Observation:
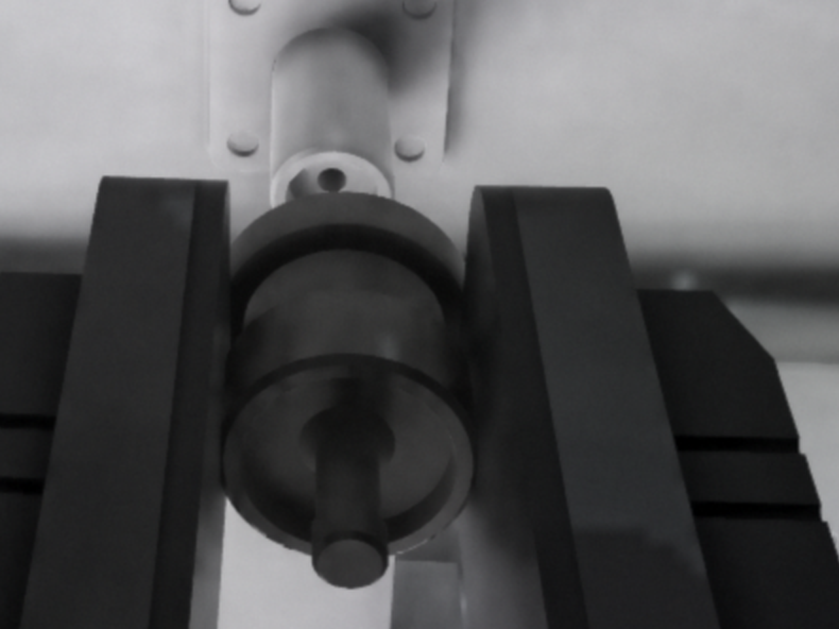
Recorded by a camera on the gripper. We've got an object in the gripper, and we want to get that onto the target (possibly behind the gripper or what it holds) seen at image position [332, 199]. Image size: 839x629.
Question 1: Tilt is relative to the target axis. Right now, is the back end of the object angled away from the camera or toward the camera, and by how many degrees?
Toward the camera, 4 degrees

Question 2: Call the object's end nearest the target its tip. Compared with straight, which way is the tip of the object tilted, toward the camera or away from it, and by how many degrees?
Away from the camera, 4°

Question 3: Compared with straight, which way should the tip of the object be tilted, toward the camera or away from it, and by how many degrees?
Toward the camera, 4°

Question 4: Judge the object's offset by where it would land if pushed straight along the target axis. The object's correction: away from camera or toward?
Away from the camera.
